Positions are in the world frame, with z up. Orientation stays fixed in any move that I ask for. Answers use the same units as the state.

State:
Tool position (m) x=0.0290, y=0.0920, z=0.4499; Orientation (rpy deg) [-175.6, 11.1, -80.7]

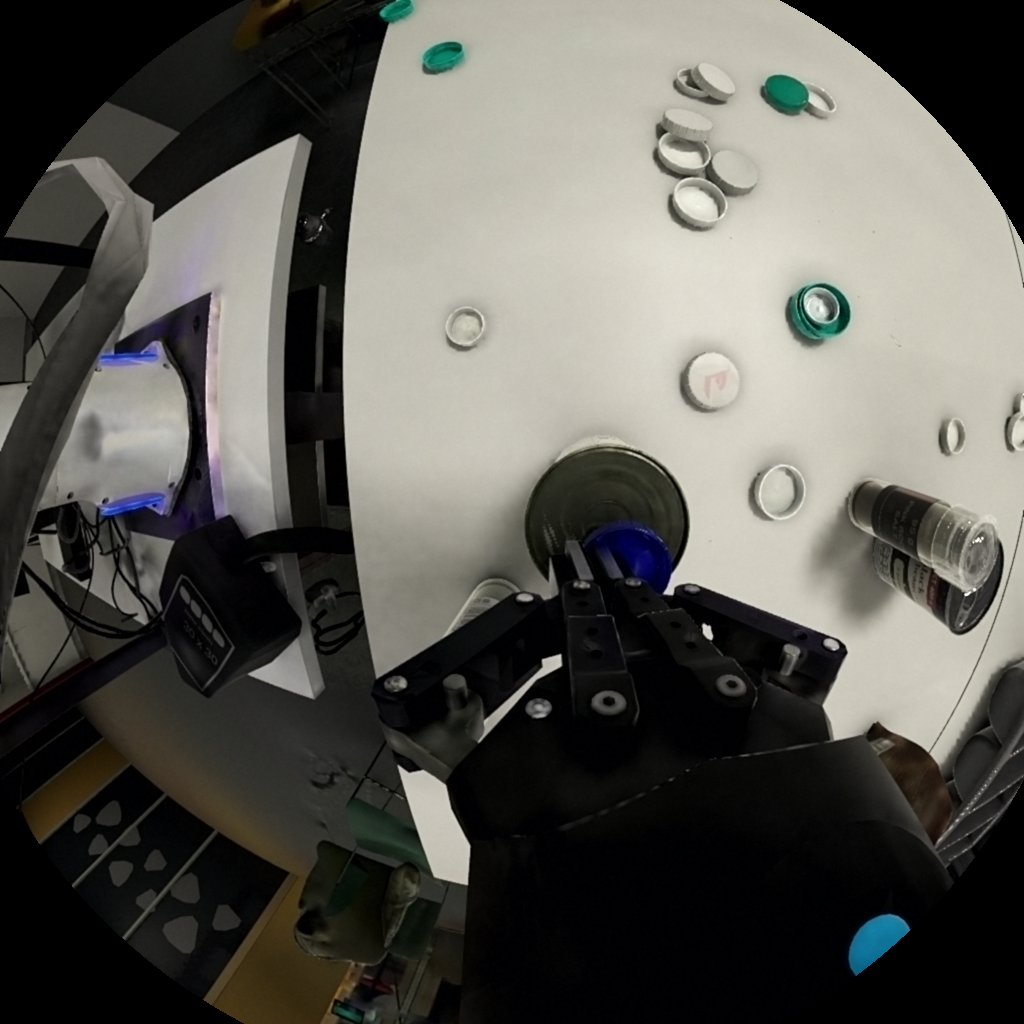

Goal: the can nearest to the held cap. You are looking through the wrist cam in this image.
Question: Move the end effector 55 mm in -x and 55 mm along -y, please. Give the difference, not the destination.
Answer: x=-0.0550, y=-0.0550, z=0.0000
